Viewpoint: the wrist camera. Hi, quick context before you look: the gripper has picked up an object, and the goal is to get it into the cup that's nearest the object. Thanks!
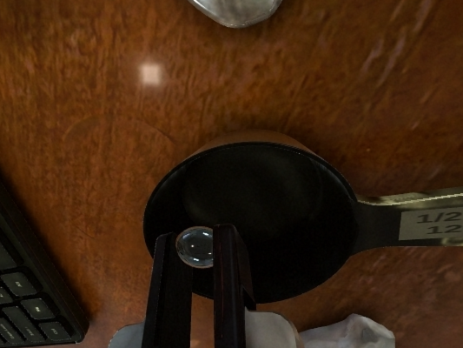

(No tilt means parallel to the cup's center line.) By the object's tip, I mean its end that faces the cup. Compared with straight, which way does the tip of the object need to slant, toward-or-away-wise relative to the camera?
Away from the camera

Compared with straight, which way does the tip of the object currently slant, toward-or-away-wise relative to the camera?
Toward the camera

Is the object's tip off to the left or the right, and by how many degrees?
The left, 5.2°

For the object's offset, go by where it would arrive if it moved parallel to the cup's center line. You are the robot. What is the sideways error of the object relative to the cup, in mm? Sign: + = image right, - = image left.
-14.6 mm

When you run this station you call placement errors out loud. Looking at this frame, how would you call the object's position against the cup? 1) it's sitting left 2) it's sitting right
1

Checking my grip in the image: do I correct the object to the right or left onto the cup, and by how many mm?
Right, 14.6 mm

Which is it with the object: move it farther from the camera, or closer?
Move it farther from the camera, 3.9 mm.

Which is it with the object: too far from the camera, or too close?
Too close to the camera, 3.9 mm.
